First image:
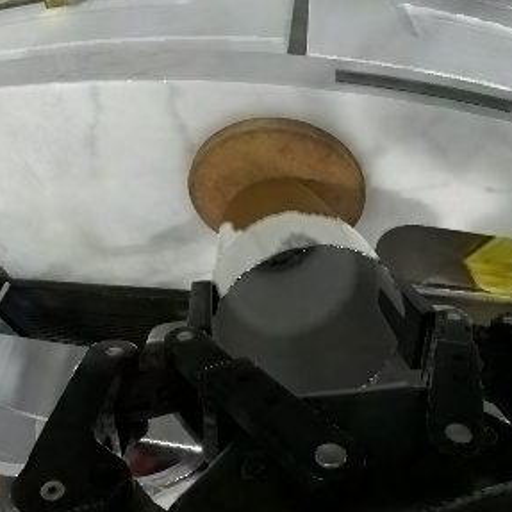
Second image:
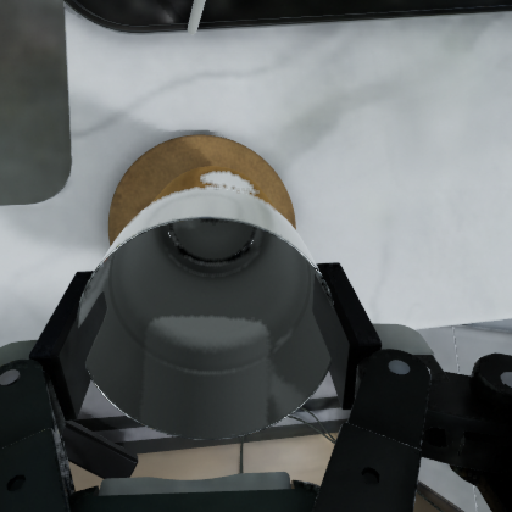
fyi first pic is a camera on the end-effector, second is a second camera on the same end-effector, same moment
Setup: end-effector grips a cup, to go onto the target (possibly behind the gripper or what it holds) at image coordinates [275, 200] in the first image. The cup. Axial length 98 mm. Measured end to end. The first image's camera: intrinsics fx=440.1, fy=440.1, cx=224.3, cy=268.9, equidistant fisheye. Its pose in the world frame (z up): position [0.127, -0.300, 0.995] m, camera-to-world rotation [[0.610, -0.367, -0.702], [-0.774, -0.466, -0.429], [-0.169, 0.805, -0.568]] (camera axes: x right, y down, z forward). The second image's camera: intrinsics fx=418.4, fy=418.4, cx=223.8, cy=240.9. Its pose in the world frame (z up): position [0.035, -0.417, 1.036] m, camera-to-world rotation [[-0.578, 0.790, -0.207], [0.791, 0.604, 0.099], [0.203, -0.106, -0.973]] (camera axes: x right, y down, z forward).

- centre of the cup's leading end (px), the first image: [272, 225]
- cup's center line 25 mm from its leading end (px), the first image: [279, 244]
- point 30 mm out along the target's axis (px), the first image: [269, 242]
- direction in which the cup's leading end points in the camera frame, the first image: [-0.04, -0.47, 0.88]
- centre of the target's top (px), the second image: [207, 225]
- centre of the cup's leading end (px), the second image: [213, 221]
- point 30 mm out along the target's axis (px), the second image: [218, 216]
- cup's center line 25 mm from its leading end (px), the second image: [212, 240]
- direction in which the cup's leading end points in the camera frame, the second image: [-0.01, -0.36, 0.93]
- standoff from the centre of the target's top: 18.6 mm
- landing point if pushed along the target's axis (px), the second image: [206, 226]
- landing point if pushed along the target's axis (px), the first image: [275, 200]
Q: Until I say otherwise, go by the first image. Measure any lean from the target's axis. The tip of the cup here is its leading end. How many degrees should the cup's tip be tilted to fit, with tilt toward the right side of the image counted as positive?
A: 10.6°
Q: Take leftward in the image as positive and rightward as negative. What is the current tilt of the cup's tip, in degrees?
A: 10.6°
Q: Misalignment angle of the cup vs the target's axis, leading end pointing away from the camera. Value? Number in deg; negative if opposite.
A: 27.5
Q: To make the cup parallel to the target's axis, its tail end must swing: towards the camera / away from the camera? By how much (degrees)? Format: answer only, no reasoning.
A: away, 27.5 degrees
